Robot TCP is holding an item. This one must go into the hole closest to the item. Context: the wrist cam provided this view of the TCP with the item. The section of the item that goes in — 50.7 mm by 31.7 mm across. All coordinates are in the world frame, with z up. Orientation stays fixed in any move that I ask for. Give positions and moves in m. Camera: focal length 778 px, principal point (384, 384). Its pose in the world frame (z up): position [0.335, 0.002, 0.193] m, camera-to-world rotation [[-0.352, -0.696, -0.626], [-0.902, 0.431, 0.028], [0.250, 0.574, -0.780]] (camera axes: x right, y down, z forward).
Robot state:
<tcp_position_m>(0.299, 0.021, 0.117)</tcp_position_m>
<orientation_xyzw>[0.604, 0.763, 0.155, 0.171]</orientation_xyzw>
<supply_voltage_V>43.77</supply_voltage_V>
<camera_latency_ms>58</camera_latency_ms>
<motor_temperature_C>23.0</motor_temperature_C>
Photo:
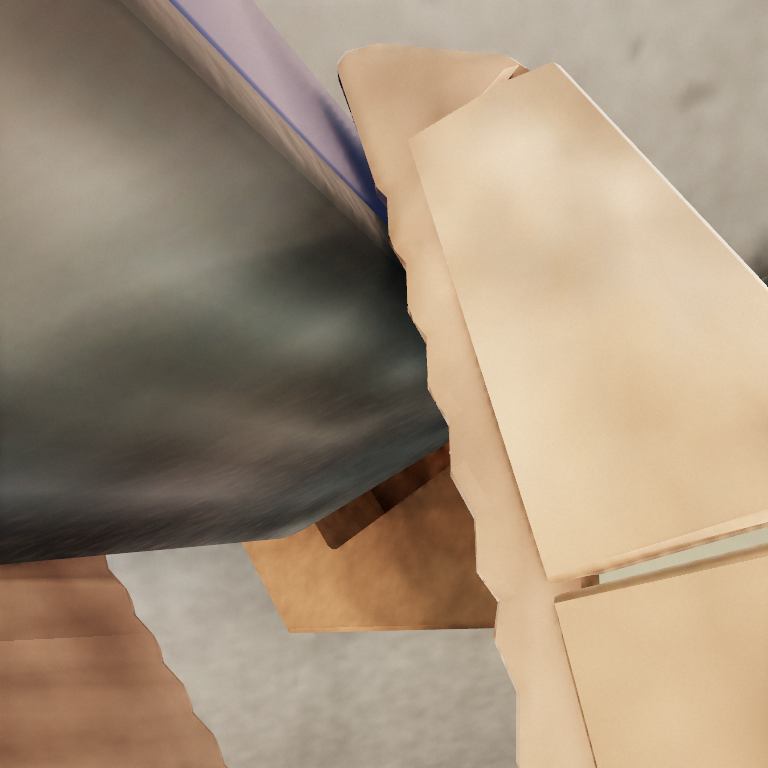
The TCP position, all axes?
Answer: (0.299, 0.021, 0.117)
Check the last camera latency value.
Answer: 58 ms
